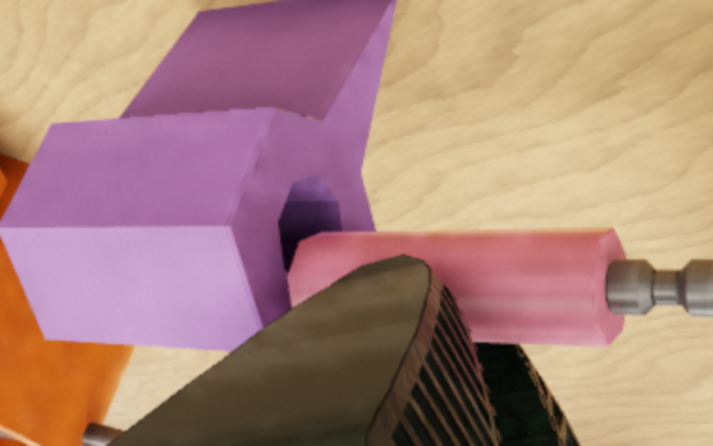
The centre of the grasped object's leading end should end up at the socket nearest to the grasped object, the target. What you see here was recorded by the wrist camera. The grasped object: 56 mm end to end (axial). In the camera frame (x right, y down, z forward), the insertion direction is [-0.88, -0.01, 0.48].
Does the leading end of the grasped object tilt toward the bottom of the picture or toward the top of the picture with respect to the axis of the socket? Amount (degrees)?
1° down
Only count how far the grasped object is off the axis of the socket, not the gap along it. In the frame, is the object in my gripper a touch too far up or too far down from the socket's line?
down
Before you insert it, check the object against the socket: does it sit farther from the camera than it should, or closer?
Closer
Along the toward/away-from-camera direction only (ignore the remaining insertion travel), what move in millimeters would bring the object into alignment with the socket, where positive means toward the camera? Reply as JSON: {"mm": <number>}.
{"mm": -2}
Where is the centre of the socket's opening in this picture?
(312, 233)
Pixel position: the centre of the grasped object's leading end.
(315, 283)
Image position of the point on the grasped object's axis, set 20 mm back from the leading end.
(460, 285)
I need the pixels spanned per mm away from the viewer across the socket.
4.4
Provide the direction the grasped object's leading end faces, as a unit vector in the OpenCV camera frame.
[-0.88, 0.00, 0.48]
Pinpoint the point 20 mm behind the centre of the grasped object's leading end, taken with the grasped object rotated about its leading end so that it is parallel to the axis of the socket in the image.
(460, 287)
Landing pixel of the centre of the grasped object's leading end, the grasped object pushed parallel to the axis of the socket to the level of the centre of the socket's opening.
(303, 283)
